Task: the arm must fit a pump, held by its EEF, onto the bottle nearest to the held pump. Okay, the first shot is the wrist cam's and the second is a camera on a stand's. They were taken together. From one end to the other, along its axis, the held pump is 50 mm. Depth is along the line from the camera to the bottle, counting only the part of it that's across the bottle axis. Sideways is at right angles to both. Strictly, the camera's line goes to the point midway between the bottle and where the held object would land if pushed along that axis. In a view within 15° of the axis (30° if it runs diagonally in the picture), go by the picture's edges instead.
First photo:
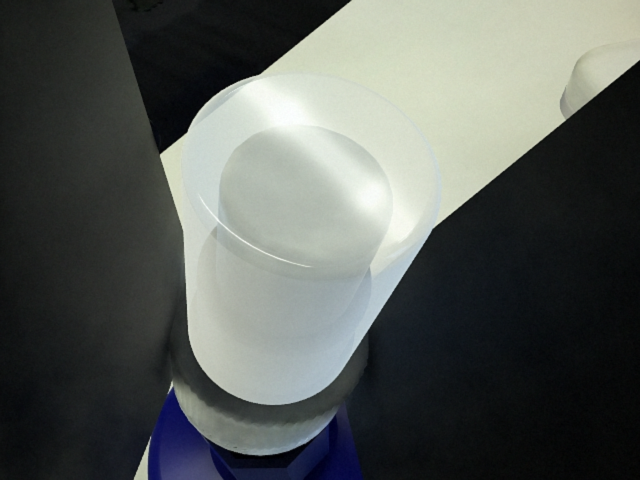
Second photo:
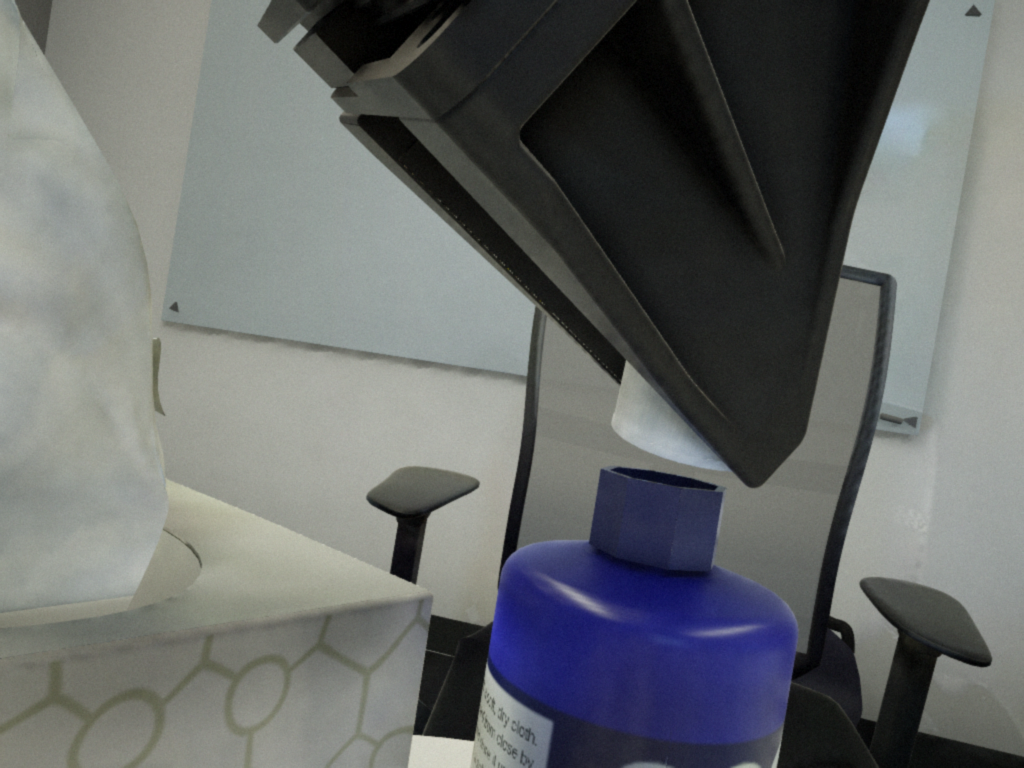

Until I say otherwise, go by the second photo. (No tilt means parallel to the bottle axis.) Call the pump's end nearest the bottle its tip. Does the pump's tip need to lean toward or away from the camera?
It needs to lean toward the camera.

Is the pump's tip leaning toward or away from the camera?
It's leaning away from the camera.

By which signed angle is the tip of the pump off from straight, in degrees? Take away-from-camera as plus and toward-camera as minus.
+14°

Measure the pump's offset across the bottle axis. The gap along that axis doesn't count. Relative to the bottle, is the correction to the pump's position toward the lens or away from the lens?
Toward the lens

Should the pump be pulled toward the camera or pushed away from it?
pulled

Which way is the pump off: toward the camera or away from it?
Away from the camera, 1.8 mm.

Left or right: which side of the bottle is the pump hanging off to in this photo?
right

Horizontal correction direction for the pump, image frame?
left

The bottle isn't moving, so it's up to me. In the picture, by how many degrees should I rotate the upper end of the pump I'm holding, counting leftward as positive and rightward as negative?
4°

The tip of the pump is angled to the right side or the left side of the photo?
It is angled to the left side.

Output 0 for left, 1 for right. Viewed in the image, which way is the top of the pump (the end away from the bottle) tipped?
1
